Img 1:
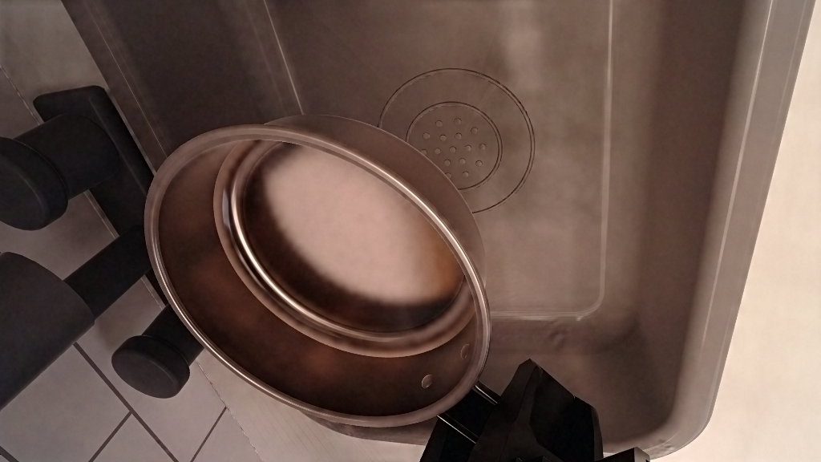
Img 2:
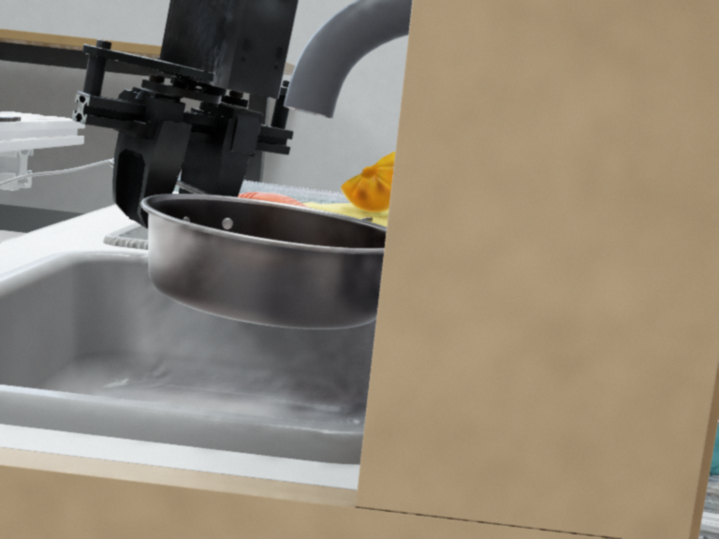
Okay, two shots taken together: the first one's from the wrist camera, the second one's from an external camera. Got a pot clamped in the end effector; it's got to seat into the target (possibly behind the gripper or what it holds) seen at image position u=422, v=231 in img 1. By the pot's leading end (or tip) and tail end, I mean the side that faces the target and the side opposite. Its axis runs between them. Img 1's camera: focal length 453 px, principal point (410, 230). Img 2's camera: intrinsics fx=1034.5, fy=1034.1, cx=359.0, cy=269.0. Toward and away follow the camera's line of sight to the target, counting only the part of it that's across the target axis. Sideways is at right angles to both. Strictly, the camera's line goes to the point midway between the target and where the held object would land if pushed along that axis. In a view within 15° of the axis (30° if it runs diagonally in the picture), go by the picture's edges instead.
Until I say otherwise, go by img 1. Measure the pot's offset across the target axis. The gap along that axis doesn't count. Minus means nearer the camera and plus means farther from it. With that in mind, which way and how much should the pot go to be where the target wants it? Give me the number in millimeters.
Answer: -10.7 mm
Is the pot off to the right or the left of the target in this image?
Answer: The left
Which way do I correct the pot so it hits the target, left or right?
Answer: right
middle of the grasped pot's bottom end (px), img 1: (349, 243)
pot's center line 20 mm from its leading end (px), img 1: (321, 284)
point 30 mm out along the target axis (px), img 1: (398, 296)
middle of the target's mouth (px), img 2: (207, 312)
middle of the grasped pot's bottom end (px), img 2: (267, 300)
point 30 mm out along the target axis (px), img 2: (214, 231)
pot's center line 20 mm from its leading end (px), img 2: (275, 246)
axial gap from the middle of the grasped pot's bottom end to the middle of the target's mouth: 7.6 mm
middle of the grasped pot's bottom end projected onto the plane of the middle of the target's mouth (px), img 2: (265, 320)
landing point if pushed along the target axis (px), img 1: (357, 230)
